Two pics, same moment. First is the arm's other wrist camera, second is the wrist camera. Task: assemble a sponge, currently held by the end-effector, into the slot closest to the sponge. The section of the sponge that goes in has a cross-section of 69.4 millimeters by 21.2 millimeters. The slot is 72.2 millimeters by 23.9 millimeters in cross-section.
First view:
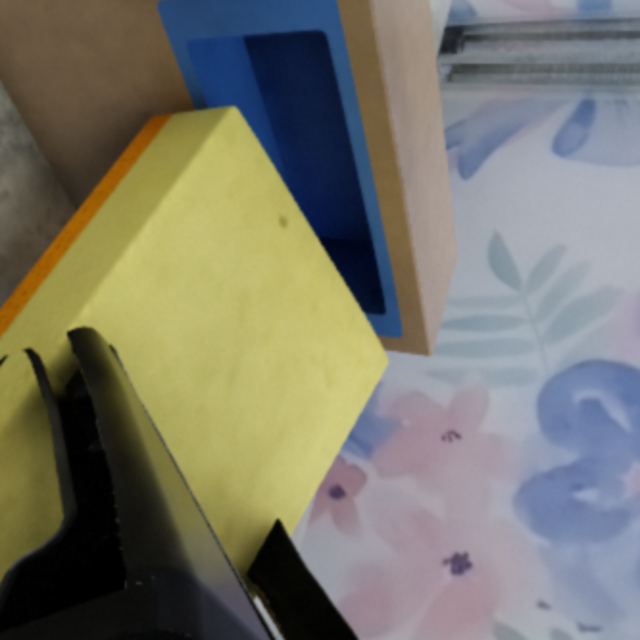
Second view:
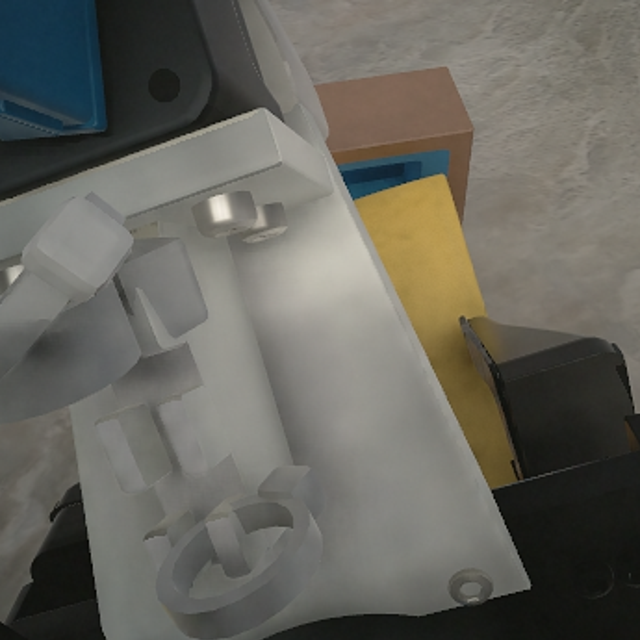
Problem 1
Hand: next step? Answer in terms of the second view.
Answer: Swing the sponge's rear end 13° nearer to the camera, pivoting on its leading end. Turn it 14° clockwise, as seen from its rear end. Shift the sponge 8.5 mm to the left and 4.2 mm nearer to the camera. Then guide it straight in.
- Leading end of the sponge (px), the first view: (282, 241)
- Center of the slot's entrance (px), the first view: (298, 193)
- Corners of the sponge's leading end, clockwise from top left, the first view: (152, 106), (238, 103), (395, 358), (313, 341)
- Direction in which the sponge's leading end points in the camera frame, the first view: [0.54, -0.76, 0.36]
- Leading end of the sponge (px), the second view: (332, 225)
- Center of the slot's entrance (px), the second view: (298, 209)
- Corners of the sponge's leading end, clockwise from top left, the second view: (207, 246), (442, 168), (451, 205), (237, 274)
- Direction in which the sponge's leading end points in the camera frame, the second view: [-0.24, -0.91, 0.34]
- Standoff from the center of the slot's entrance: 4.6 mm
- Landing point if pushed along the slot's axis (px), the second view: (329, 213)
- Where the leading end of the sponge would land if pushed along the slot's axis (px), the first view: (289, 223)

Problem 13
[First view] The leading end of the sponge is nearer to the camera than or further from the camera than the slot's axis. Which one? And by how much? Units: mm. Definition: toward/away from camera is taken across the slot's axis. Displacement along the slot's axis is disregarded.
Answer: 9.5 mm further

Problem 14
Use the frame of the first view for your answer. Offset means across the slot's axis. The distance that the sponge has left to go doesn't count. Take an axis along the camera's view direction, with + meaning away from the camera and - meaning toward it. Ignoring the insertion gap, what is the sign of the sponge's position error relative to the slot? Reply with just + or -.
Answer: +
